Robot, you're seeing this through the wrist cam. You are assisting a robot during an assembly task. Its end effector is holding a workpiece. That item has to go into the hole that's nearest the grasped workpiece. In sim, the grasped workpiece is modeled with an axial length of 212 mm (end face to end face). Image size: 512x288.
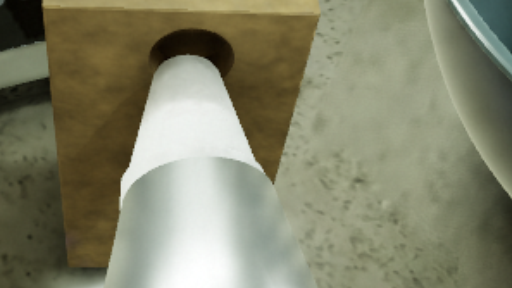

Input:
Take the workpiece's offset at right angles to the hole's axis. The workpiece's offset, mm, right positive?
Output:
-1.7 mm
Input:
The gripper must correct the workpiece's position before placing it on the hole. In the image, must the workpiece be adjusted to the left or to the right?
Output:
To the right
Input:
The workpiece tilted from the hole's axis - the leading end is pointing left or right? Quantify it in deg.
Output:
0°
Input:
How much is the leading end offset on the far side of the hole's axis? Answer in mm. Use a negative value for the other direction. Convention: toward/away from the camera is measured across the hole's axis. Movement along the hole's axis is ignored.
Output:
2.6
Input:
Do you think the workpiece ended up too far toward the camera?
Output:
No
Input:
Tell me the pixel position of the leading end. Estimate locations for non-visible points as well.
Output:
[186, 72]
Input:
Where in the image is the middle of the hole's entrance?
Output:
[191, 59]
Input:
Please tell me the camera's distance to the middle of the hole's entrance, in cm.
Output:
22.3 cm
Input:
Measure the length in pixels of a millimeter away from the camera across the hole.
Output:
2.7
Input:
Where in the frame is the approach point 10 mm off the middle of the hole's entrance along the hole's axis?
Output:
[193, 86]
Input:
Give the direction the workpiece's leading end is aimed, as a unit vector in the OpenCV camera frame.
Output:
[-0.07, -0.84, 0.54]
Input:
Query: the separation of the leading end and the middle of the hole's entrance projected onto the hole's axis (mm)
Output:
2.1 mm
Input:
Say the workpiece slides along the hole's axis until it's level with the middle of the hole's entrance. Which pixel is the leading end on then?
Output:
[185, 67]
